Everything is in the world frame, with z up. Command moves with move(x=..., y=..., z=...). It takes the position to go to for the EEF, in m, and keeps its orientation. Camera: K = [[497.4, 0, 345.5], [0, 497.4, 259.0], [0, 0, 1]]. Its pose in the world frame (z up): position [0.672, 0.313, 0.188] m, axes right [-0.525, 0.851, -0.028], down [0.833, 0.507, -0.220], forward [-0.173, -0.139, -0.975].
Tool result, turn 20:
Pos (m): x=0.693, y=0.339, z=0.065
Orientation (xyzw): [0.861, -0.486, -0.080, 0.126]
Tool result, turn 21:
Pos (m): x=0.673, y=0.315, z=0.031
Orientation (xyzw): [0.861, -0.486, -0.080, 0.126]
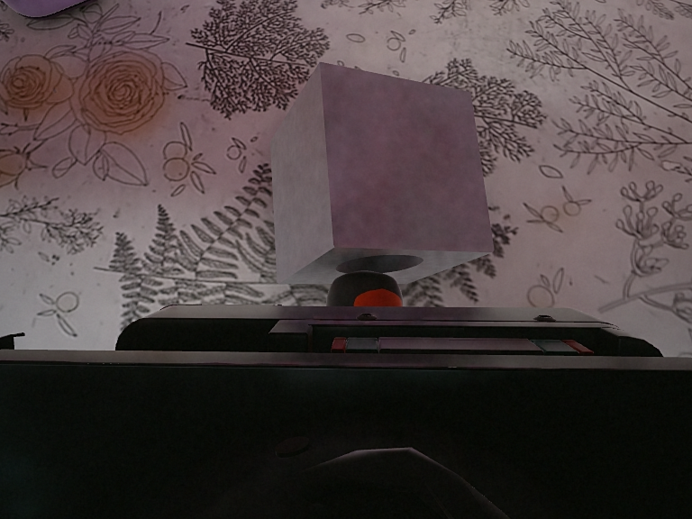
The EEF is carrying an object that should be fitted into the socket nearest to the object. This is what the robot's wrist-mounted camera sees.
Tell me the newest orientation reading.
[0.861, -0.486, -0.080, 0.126]
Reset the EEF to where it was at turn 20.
move(x=0.693, y=0.339, z=0.065)
